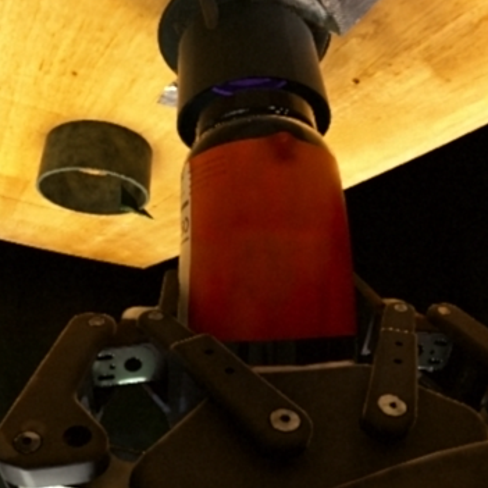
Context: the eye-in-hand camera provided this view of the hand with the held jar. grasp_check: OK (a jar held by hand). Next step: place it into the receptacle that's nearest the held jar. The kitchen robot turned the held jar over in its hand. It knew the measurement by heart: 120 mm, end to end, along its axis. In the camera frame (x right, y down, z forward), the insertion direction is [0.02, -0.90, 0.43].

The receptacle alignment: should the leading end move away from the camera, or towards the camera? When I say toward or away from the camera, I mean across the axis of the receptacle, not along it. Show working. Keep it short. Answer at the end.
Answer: Leading end at (255, 124), receptacle at (254, 128)
Gap along the axis ≈ 3.9 mm
Pushed straight in, it lands at (254, 117)
Its miss has a component of 11.2 px towards the camera
Scale that way ≈ 1.14 px/mm
Offset = 11.2 / 1.14 = 9.8 mm
Answer: Away
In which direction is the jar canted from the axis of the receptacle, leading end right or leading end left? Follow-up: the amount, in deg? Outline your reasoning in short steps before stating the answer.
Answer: Leading end at (255, 124)
50 mm back along its center line: (262, 223)
If it were straight, that would be at (263, 222)
The difference has a component of 0.9 px left
At about 2.35 px/mm, that's 0.9 / 2.35 = 0.4 mm
Its back end leans asin(0.4 / 50) = 0° that way
Answer: 0 degrees
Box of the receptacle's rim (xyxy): [180, 79, 327, 164]
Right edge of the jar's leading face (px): (312, 120)
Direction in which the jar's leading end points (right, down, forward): [0.02, -0.91, 0.41]
